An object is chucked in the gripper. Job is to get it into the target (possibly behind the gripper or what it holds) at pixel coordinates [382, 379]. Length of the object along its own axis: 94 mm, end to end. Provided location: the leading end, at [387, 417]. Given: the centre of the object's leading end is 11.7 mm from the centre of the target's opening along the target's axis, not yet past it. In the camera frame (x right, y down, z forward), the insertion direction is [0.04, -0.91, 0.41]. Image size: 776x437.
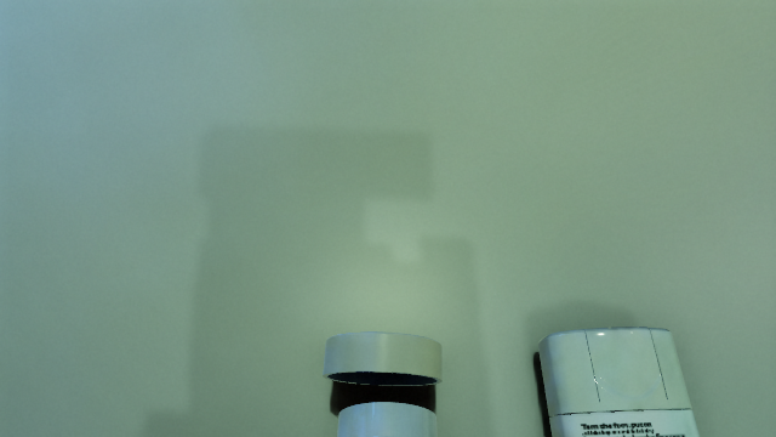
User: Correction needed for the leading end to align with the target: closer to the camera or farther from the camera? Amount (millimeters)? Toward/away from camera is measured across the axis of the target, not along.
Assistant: Unclear from this view: somewhere between 11.0 mm closer and 4.0 mm farther. A closer look or another angle would help.

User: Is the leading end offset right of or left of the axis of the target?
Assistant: Right

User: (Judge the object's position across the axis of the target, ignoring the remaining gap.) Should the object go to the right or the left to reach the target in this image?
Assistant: The left

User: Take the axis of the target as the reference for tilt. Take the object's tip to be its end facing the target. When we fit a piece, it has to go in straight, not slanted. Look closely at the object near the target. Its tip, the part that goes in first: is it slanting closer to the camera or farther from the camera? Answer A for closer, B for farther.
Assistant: B
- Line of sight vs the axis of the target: 84°
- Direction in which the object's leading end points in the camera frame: [0.02, -0.79, 0.61]
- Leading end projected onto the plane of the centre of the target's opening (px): [389, 379]
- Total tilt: 13°
